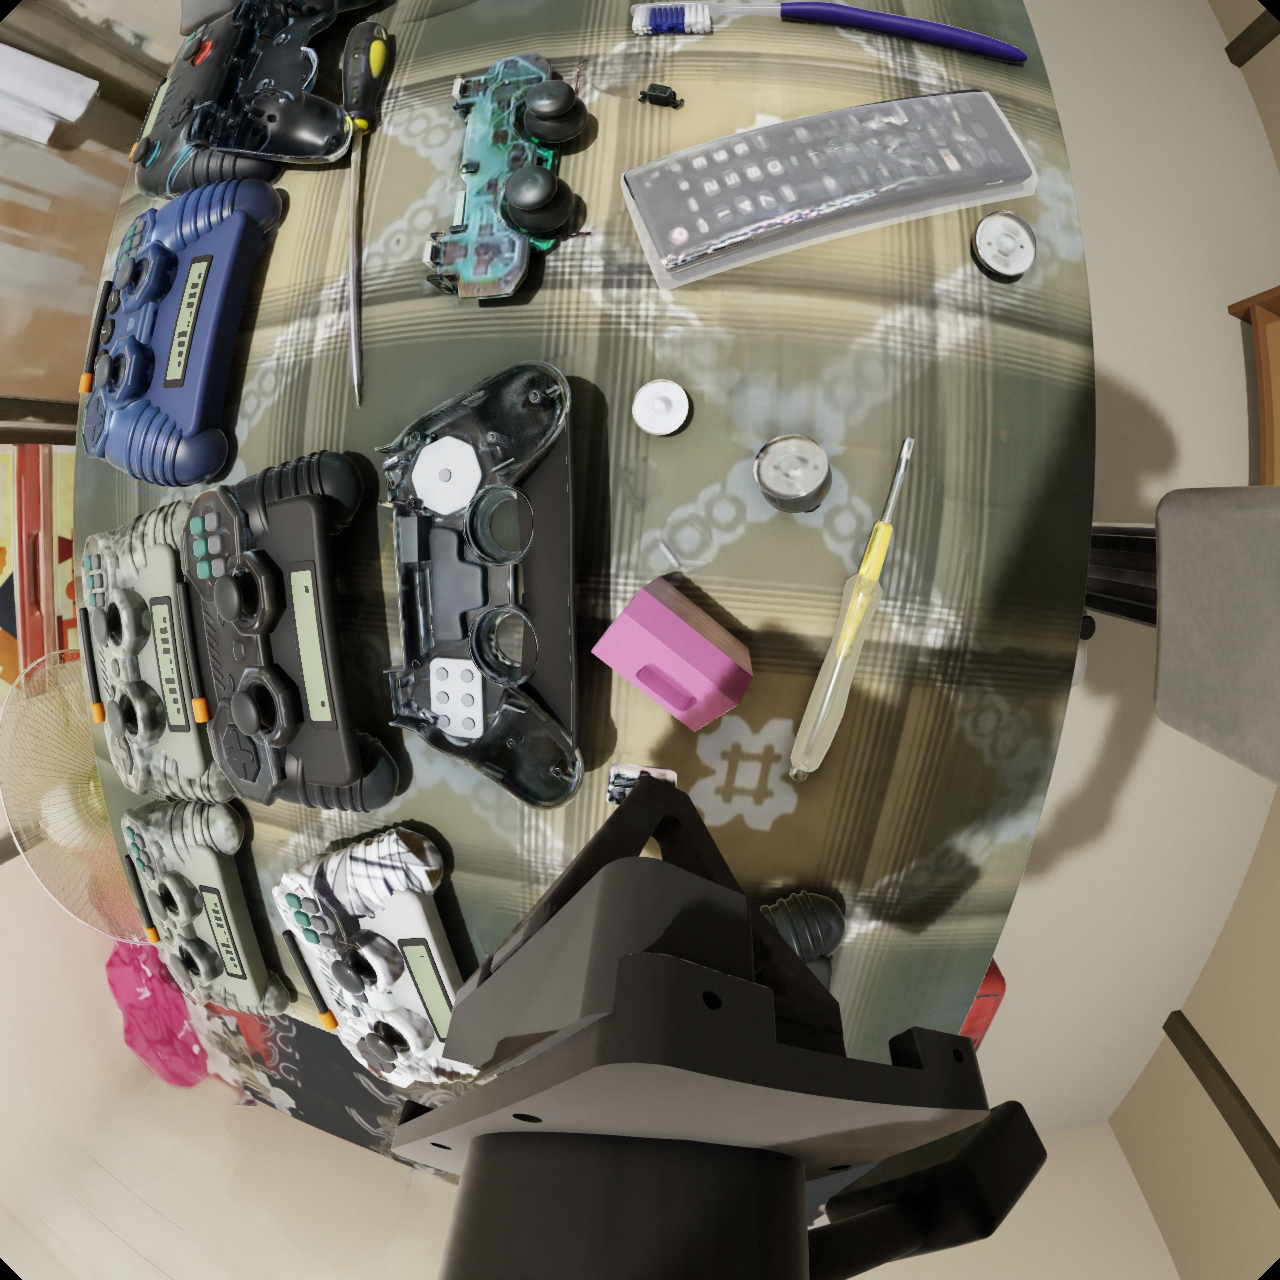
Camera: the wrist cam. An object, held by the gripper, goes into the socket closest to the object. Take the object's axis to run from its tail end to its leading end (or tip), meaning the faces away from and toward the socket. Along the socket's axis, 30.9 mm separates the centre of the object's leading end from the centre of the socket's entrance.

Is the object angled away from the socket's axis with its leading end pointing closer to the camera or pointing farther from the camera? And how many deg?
Farther, 15°

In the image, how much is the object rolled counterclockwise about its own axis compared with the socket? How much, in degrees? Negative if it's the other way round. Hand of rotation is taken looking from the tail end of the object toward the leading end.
+21

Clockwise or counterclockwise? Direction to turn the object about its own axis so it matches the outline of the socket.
Clockwise

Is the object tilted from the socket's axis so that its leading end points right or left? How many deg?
Left, 23°

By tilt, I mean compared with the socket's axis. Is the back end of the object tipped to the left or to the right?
right

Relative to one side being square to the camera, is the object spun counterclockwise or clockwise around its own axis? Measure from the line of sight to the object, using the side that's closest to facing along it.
Clockwise

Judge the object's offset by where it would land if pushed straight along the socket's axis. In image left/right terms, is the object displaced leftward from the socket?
No

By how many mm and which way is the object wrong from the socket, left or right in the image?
8 mm right

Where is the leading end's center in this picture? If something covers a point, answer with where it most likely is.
(642, 776)

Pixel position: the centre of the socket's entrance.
(666, 687)

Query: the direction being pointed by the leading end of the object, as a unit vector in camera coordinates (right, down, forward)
[0.03, -0.67, 0.74]

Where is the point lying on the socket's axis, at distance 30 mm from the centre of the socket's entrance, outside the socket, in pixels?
(619, 761)

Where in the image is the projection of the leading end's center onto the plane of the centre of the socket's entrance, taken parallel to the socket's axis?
(688, 698)
